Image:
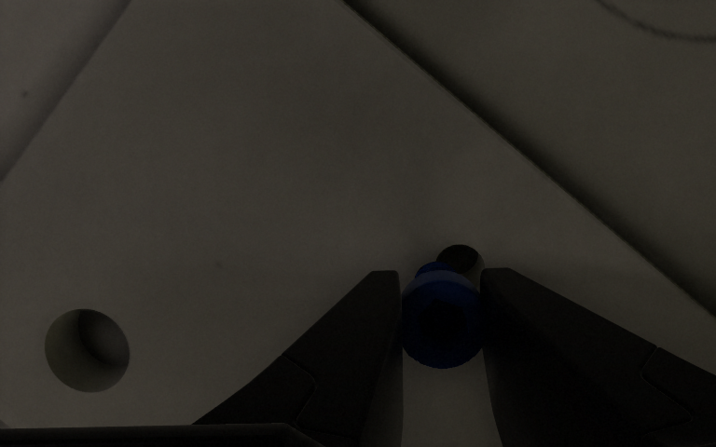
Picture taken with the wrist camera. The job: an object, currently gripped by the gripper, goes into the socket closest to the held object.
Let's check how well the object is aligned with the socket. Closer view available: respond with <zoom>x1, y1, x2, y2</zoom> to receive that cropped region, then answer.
<zoom>350, 210, 510, 370</zoom>
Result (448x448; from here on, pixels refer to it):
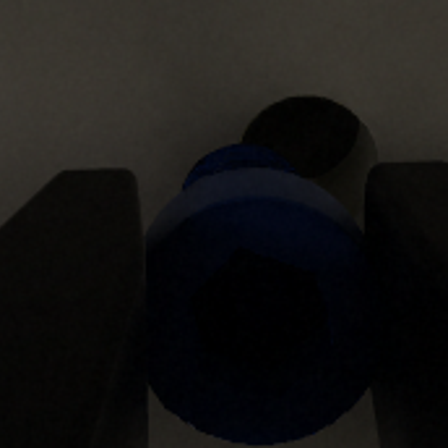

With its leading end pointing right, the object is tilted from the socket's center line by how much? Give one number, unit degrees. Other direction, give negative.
-0.3

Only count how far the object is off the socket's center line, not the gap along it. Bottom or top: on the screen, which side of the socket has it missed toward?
bottom

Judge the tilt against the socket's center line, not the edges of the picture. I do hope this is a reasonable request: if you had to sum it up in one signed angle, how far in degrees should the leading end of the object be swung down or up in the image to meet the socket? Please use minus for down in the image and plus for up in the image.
+2.6°
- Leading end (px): (243, 205)
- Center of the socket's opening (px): (306, 165)
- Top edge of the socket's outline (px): (308, 96)
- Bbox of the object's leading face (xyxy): [178, 141, 308, 268]
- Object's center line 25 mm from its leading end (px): (256, 307)
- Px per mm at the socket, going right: 15.6

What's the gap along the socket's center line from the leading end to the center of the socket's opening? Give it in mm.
Hard to tell from nearly end-on: about 0 to 4 mm. A look from the side would help.
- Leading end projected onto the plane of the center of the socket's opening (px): (242, 197)
